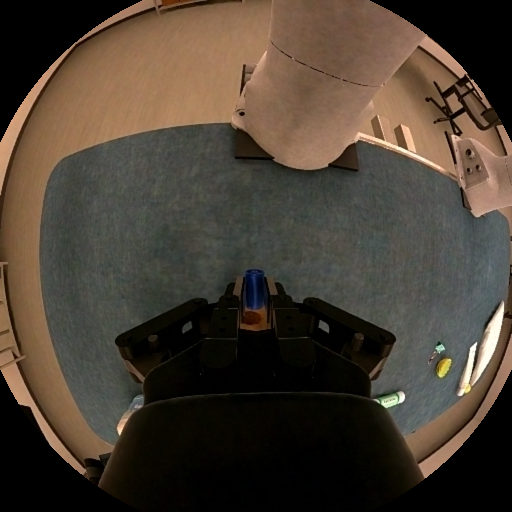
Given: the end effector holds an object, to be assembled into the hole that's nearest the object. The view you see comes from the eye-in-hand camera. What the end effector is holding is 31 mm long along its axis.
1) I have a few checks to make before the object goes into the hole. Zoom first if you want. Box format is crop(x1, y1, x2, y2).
crop(210, 250, 310, 350)
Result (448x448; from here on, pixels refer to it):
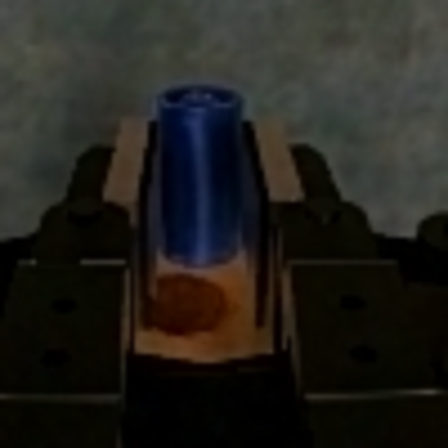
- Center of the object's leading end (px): [200, 251]
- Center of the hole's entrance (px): [180, 303]
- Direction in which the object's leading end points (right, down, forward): [0.00, 0.98, 0.19]
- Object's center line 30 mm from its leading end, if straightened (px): [210, 110]
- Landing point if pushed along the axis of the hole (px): [195, 312]
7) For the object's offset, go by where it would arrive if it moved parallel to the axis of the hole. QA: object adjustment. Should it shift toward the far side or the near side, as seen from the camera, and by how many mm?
Far side, 2.7 mm
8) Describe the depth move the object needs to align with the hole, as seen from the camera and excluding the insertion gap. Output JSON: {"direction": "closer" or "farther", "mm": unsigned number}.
{"direction": "farther", "mm": 2.7}
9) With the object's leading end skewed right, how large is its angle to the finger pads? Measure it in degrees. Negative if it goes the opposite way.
0
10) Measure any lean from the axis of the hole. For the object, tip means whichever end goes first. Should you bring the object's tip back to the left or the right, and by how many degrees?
The left, 4°
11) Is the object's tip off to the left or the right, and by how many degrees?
The right, 4°
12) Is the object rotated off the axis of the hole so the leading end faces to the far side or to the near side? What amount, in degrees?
Near side, 8 degrees
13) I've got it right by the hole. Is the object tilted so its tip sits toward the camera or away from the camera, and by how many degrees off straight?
Tip toward the camera, 8°
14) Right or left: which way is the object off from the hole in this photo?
It's off to the right.
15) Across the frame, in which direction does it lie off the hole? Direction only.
right
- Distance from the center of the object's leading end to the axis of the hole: 4.2 mm
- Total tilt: 9 degrees
